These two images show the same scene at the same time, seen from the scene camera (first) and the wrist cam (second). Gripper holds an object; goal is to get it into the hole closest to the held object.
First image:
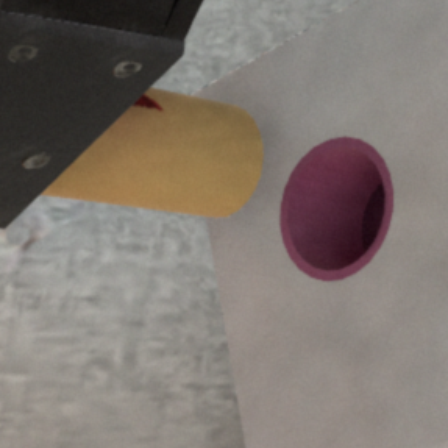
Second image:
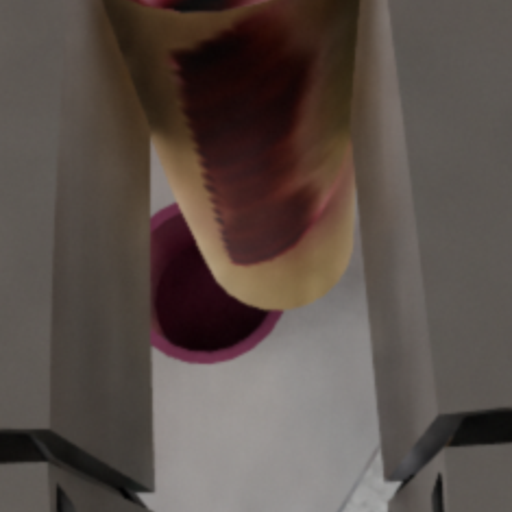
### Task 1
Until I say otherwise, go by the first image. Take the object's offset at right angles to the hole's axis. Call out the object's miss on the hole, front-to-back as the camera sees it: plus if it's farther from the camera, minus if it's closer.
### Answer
+9.8 mm
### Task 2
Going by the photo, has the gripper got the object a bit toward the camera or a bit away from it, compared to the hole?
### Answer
A bit away from the camera, 9.8 mm.
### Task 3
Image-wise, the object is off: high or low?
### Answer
High
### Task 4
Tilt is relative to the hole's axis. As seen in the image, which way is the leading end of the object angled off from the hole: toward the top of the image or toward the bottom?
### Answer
top
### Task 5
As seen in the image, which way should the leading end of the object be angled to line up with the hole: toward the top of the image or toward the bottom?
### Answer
bottom
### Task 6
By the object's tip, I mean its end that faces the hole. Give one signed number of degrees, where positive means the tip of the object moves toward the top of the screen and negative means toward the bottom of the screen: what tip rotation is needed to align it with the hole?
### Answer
-3
